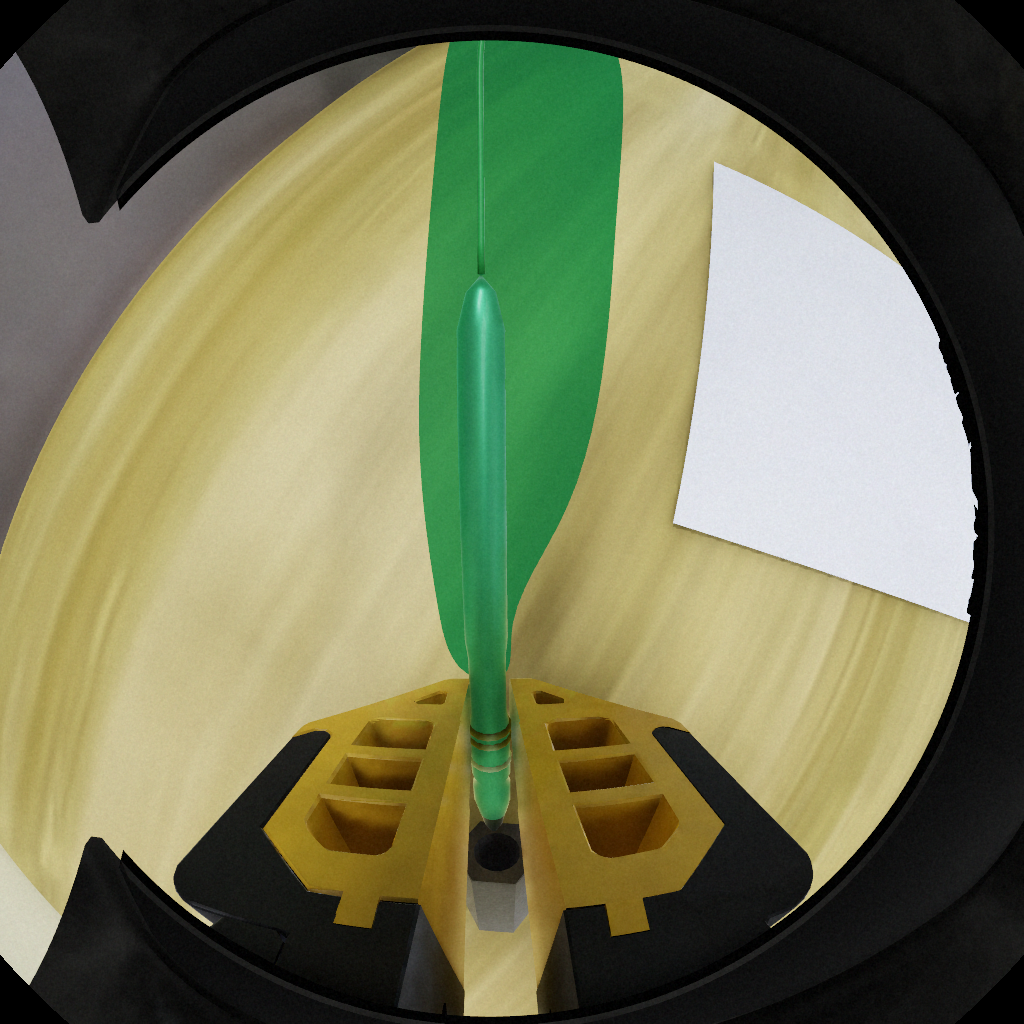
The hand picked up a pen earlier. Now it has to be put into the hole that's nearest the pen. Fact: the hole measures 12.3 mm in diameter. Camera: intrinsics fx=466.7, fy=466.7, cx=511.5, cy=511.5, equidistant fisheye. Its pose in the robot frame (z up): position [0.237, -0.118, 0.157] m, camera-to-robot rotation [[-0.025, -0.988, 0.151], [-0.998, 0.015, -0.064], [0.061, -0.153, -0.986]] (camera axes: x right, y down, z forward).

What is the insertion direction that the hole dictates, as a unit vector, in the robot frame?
[-0.85, 0.00, -0.52]

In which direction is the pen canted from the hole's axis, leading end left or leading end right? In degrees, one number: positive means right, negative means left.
0

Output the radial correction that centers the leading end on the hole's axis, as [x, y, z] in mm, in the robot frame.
[-2.1, -0.5, 3.5]

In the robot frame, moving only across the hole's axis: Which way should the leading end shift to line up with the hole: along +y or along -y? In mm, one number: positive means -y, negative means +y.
1

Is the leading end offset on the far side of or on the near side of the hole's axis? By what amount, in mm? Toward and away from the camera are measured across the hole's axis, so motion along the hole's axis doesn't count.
far side, 4 mm

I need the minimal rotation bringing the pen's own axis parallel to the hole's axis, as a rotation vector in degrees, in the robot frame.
[0, -6, 0]

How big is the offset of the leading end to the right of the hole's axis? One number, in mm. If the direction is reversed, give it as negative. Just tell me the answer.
-1

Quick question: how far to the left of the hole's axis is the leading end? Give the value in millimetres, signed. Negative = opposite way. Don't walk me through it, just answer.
1

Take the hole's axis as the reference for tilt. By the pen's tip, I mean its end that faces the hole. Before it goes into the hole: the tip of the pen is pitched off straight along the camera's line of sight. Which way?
Toward the lens

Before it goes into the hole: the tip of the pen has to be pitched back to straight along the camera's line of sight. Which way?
Away from the lens

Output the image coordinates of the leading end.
(493, 829)

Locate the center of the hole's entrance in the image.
(496, 851)

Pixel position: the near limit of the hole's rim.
(497, 871)

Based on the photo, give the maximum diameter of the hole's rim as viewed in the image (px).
47 px

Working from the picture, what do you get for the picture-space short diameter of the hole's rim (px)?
38 px

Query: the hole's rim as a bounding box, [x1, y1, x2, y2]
[473, 833, 519, 871]

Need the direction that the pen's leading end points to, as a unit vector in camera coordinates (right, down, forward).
[0.00, 0.96, 0.29]

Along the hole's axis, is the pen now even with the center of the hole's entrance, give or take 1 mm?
no

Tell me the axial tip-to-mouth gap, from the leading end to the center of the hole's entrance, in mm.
6 mm

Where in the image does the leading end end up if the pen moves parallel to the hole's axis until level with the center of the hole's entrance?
(494, 839)

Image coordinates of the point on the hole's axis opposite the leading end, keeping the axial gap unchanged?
(496, 841)
